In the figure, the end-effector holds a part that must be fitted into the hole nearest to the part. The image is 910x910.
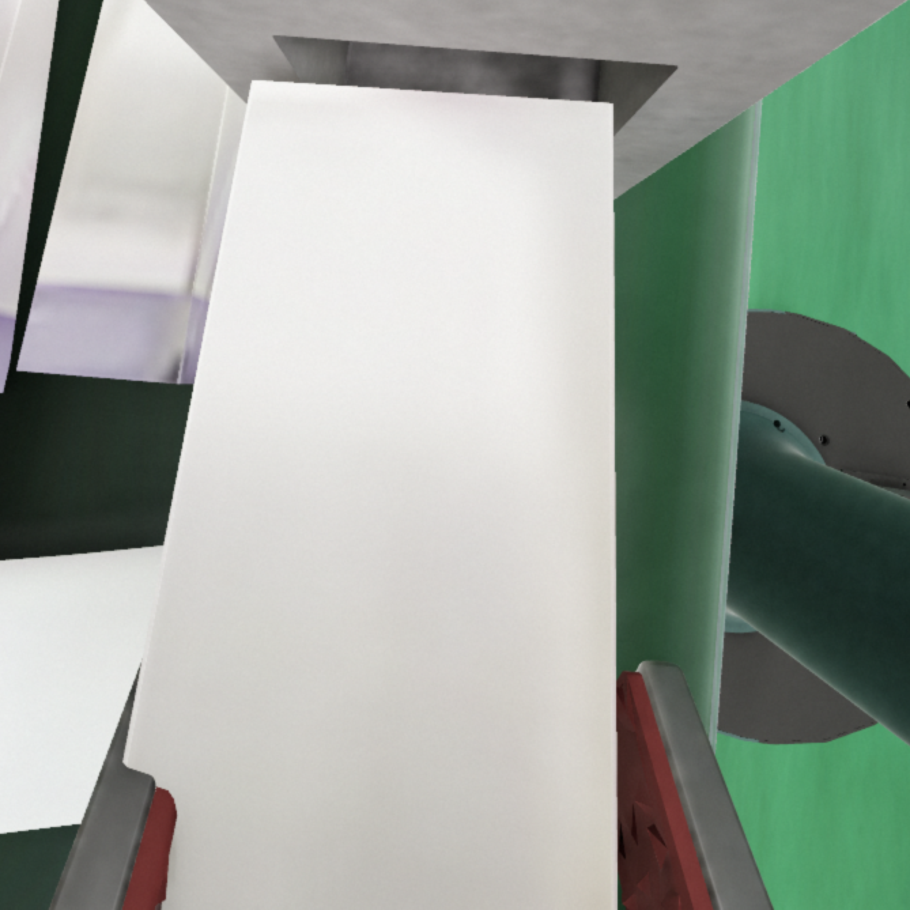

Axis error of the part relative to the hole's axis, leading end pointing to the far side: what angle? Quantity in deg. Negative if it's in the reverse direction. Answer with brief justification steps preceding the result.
If it were straight, the part would be seen about 76° from end-on
It's seen about 67° from end-on
Its rear end leans 76 - 67 = 9° to the near side, so its leading end points to the far side
=> 9
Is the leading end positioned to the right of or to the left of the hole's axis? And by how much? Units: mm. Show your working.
Leading end at (428, 155), hole at (464, 109)
Gap along the axis ≈ 6.5 mm
Pushed straight in, it lands at (432, 118)
Its miss has a component of 30.7 px left
Scale that way ≈ 6.07 px/mm
Offset = 30.7 / 6.07 = 5.1 mm
=> Left, 5.1 mm
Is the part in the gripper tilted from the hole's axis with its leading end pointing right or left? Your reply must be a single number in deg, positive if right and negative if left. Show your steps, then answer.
Leading end at (428, 155)
50 mm back along its center line: (399, 472)
If it were straight, that would be at (392, 462)
The difference has a component of 8.4 px right
At about 6.61 px/mm, that's 8.4 / 6.61 = 1.3 mm
Its rear end leans asin(1.3 / 50) = 1° that way, so its leading end points left
=> -1
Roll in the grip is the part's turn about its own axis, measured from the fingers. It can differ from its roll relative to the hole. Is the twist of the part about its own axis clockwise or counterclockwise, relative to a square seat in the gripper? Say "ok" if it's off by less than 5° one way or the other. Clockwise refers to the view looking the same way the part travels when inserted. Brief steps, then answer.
Across its leading end, its midline runs from (285, 145) to (576, 166)
Square in the fingers, that would run from (282, 137) to (570, 172)
So it's rolled about 7° counterclockwise
=> Counterclockwise
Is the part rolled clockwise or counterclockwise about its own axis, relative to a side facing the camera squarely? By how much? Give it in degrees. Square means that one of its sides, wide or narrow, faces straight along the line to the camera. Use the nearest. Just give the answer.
Counterclockwise, 2°
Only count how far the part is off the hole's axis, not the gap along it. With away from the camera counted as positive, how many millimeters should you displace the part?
-6.7 mm
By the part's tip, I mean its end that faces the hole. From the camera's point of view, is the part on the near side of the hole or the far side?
The far side.
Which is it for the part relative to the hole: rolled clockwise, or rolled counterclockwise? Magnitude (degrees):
Clockwise, 1°
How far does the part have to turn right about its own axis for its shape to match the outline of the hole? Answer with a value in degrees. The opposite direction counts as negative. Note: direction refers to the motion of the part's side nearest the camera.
-1
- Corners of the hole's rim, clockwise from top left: (271, 34), (680, 65), (593, 158), (336, 134)
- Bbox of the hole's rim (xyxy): [271, 34, 680, 158]
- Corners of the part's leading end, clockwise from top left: (250, 79), (614, 103), (550, 207), (309, 188)
